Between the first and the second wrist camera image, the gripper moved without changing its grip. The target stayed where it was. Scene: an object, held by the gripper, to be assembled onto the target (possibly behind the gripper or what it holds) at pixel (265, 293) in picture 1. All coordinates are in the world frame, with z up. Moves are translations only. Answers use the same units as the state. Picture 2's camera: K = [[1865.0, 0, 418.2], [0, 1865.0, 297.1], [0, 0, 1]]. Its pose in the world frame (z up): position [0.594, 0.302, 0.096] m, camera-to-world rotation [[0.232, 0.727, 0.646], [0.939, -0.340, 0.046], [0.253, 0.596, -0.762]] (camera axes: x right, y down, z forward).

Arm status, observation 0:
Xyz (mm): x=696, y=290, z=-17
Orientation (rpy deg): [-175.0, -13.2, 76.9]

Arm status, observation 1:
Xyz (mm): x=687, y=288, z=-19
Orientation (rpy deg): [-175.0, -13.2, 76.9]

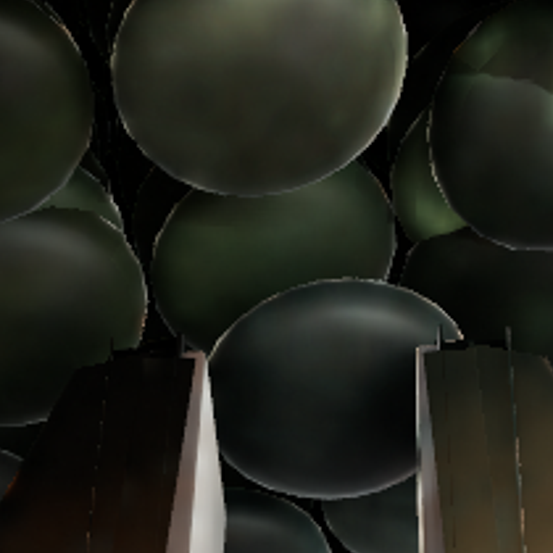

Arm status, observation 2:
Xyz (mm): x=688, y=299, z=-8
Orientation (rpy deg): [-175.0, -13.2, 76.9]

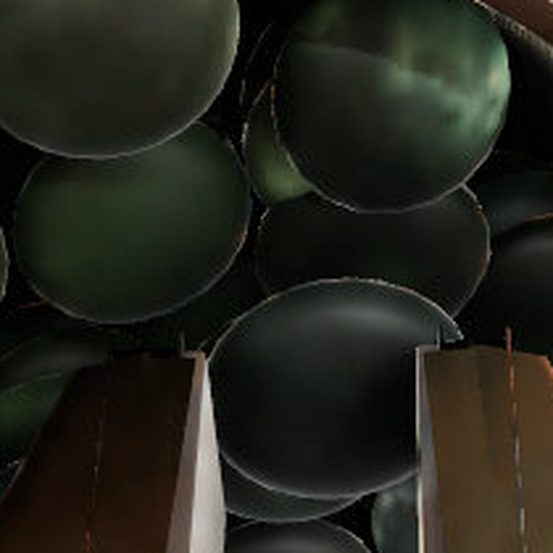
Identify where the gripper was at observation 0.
x=696, y=290, z=-17
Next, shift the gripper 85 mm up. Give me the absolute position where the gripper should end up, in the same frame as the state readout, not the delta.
x=688, y=299, z=77
